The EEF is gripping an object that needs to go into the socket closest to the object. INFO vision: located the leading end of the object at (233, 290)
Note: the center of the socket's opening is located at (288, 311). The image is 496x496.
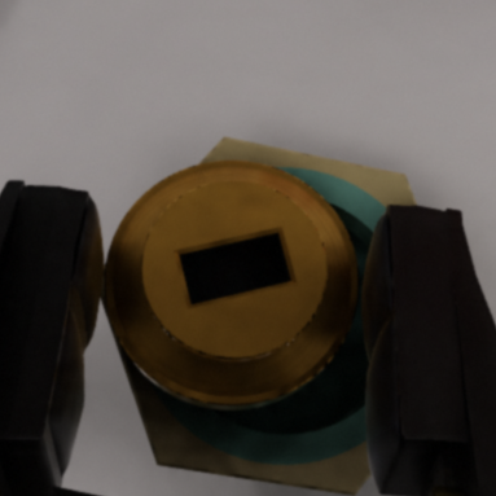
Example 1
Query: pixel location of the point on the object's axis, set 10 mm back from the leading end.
(234, 277)

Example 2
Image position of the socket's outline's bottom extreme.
(286, 434)

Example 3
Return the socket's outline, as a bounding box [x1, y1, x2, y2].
[165, 195, 405, 433]

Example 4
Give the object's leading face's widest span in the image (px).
241

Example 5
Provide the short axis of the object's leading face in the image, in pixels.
232

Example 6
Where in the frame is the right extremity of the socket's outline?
(406, 314)

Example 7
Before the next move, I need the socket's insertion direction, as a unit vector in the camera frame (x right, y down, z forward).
[-0.17, 0.17, 0.97]

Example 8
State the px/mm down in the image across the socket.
5.4

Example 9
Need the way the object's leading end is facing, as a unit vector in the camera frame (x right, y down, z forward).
[-0.16, 0.25, 0.96]

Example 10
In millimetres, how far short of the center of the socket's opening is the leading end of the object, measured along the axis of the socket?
Hard to tell when looking along the axis: probably 0 to 9 mm. A side view would settle it.

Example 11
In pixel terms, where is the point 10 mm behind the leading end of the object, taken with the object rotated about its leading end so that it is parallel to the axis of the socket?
(235, 281)

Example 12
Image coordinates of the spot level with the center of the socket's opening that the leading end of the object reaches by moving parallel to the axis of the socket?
(233, 291)

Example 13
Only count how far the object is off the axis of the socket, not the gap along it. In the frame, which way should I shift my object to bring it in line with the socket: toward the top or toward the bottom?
bottom

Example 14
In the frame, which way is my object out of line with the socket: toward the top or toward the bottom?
top

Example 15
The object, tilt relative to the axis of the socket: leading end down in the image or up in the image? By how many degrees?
4 degrees down

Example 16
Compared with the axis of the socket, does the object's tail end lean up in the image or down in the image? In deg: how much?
4 degrees up

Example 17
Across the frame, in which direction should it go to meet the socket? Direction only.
right

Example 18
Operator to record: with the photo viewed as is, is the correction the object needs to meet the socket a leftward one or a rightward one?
Rightward

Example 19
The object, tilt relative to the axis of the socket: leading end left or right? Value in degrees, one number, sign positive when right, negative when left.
0

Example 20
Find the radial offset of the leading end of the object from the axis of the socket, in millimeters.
10.6
